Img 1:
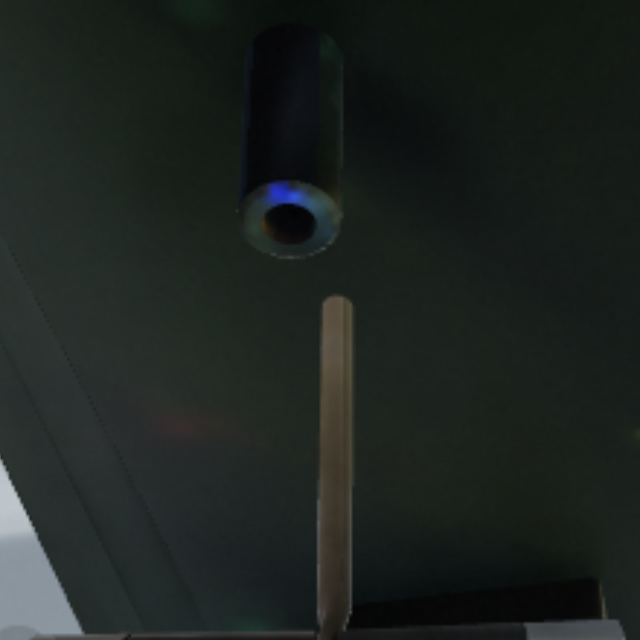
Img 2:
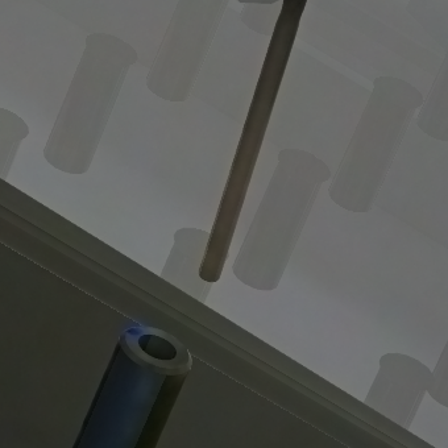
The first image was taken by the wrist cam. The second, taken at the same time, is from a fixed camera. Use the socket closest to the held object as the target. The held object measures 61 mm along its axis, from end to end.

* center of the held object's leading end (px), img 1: (337, 305)
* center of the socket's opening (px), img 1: (289, 224)
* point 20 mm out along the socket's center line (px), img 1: (282, 452)
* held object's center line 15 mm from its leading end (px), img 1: (335, 464)
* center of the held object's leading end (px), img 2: (208, 277)
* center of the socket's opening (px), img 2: (157, 347)
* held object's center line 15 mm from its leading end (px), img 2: (253, 132)
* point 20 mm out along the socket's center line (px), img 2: (234, 168)
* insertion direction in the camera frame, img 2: [-0.33, 0.79, 0.51]
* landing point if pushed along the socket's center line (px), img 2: (180, 339)
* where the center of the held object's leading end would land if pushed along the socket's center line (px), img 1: (338, 227)
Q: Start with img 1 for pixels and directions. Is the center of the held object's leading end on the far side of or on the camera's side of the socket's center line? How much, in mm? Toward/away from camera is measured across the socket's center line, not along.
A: 0.2 mm to the far side
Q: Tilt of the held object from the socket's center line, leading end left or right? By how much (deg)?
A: 0 deg
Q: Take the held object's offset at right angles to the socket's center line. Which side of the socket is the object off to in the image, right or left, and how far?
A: Right, 3.2 mm
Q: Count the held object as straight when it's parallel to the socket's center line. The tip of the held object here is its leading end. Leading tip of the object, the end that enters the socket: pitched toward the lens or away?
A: Away
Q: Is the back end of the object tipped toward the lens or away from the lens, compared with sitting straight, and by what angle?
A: Toward the lens, 6°
